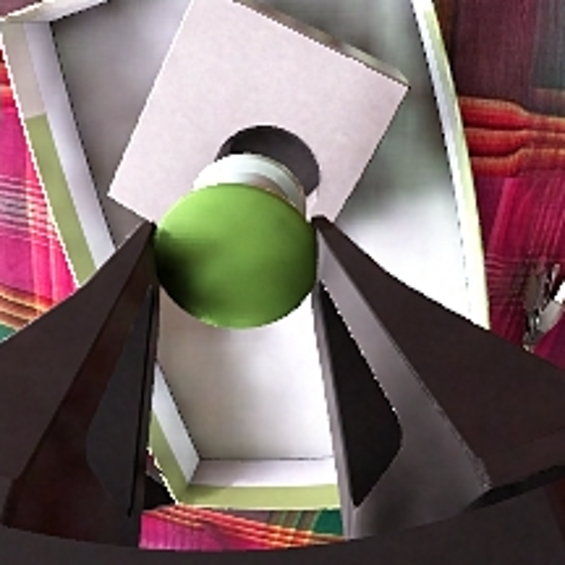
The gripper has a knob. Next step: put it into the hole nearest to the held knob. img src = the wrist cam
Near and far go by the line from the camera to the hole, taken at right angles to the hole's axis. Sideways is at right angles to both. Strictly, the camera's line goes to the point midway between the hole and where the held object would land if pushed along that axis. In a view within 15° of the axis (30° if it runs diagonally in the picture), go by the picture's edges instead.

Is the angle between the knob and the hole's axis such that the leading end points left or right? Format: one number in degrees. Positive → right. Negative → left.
-7
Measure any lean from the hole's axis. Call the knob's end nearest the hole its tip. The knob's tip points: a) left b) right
a
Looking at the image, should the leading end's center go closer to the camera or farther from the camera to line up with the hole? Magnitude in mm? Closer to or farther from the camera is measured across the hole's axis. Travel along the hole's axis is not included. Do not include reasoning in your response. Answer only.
2 mm closer
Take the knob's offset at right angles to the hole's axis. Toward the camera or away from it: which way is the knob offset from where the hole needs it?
Away
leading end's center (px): [247, 208]
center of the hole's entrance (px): [265, 179]
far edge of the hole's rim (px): [239, 221]
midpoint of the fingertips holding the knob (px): [233, 240]
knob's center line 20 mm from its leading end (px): [239, 241]
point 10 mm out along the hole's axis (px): [258, 189]
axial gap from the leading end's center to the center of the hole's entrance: 19 mm
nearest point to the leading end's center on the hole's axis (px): [251, 201]
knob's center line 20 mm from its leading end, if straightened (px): [228, 239]
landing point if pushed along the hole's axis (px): [261, 185]
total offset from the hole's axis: 2 mm
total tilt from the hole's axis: 8°
